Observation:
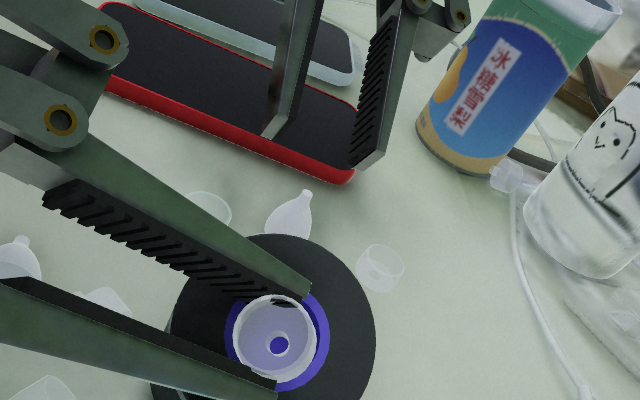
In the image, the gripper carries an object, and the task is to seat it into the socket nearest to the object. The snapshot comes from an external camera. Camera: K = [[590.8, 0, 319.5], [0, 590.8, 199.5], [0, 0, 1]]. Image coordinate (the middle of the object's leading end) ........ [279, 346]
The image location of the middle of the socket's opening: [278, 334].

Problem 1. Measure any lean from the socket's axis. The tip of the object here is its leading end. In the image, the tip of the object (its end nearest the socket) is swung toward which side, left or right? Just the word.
right
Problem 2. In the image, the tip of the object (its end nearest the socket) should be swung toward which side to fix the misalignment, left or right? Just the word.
left
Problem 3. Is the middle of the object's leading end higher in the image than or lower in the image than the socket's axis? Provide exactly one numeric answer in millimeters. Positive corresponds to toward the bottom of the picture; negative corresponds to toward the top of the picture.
+4
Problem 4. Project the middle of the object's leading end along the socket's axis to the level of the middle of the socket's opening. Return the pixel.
[271, 349]
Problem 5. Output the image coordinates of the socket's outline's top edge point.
[279, 291]
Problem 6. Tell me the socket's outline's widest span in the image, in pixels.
89 px
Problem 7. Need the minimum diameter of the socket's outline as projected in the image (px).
85 px
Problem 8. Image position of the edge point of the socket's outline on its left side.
[234, 333]
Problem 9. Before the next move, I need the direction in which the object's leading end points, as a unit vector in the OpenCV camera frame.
[0.03, 0.41, 0.91]
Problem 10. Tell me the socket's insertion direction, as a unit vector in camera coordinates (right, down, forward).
[-0.29, 0.31, 0.91]
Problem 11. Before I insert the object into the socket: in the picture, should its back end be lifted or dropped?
Dropped
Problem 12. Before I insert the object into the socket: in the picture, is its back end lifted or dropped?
Lifted
